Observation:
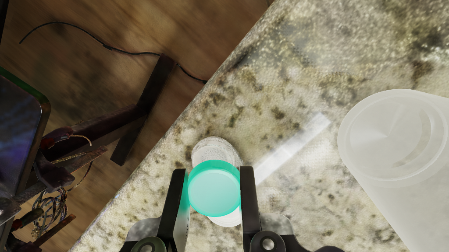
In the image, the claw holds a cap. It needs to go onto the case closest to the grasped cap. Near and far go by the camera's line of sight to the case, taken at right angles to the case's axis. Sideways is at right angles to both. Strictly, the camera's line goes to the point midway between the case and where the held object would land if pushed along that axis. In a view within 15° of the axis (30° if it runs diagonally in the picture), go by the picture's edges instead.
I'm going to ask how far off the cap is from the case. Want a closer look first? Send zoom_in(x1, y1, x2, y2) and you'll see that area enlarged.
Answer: zoom_in(160, 120, 270, 230)
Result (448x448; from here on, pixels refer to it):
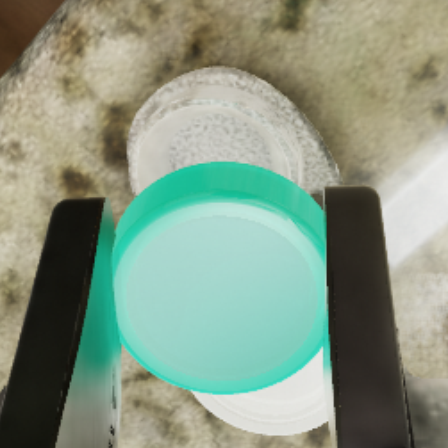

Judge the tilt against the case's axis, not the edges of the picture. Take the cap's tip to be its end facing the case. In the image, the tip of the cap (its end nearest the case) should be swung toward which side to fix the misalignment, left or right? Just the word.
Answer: right

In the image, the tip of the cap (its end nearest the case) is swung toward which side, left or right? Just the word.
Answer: left

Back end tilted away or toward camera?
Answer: toward

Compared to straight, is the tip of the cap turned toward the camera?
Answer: No

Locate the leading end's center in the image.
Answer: (225, 264)

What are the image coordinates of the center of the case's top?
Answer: (213, 178)

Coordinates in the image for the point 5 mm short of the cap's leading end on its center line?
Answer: (223, 284)

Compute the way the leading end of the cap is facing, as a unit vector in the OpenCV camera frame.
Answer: [0.01, -0.30, 0.96]

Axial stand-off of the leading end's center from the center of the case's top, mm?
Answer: 22.4 mm

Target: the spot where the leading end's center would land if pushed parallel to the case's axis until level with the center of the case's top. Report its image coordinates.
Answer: (254, 187)

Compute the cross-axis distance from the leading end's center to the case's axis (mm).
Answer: 6.7 mm

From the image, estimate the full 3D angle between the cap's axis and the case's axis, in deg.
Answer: 9 degrees
